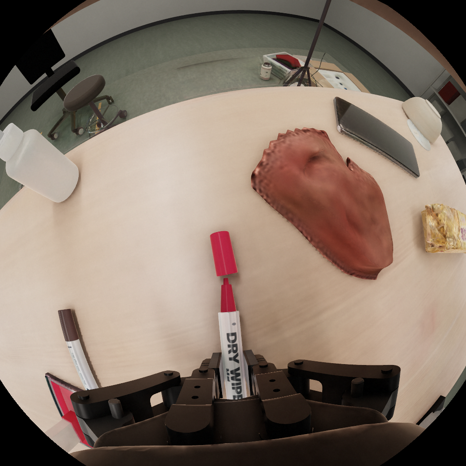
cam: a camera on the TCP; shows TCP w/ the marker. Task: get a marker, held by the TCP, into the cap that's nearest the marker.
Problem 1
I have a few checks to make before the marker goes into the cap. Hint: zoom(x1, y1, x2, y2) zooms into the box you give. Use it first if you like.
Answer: zoom(150, 240, 250, 340)
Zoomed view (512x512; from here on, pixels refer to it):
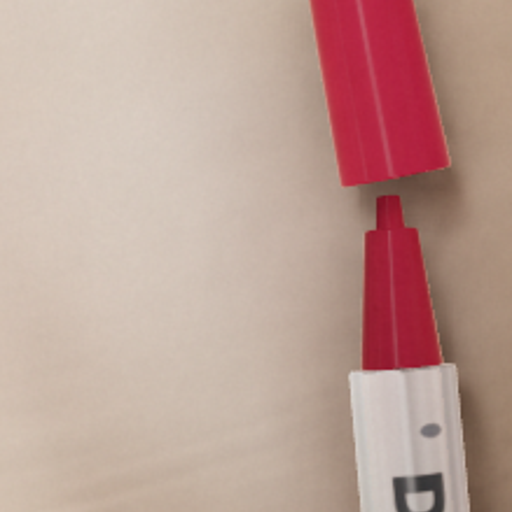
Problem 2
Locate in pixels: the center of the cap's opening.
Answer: (396, 177)
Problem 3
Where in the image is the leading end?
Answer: (387, 196)
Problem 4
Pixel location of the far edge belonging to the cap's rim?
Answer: (396, 176)
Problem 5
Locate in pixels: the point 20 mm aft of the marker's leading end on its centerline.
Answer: (399, 330)
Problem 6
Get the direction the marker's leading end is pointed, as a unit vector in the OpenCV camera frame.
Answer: [-0.09, -0.93, 0.37]
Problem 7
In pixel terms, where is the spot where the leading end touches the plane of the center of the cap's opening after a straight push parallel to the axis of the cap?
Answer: (384, 179)
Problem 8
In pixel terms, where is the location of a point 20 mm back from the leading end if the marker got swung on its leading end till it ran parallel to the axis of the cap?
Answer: (415, 326)
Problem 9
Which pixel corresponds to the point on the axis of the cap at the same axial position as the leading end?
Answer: (399, 194)
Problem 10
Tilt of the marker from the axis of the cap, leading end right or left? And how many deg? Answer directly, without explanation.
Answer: 7° right
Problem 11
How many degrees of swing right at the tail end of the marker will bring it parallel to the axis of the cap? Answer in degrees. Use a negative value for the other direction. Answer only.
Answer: 7
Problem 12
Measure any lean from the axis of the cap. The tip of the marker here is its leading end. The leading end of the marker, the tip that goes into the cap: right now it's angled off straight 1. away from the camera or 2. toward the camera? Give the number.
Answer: 1
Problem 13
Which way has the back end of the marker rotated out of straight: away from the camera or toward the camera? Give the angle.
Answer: Toward the camera, 10°
